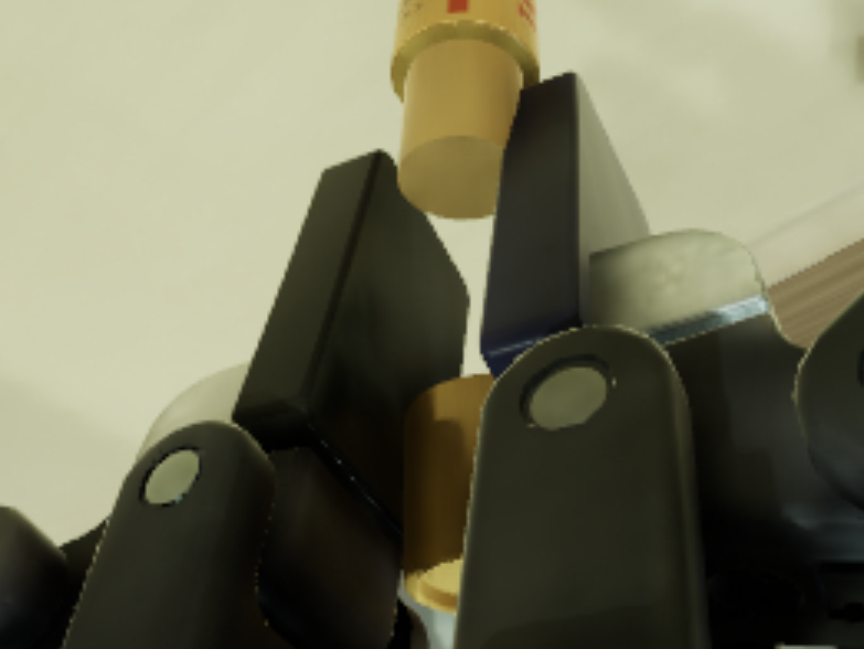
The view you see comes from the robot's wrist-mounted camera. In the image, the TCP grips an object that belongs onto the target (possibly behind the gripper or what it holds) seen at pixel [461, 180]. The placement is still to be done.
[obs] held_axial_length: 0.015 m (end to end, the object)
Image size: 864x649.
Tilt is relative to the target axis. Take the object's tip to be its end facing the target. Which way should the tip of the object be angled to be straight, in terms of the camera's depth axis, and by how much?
Toward the camera, 4°

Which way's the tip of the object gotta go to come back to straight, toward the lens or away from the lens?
Toward

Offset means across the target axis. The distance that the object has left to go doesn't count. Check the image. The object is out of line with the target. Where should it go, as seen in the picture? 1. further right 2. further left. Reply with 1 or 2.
2

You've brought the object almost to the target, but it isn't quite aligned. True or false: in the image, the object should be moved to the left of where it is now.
True

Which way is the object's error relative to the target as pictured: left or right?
Right

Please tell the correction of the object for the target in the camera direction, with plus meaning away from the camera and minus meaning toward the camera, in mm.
-7.9 mm
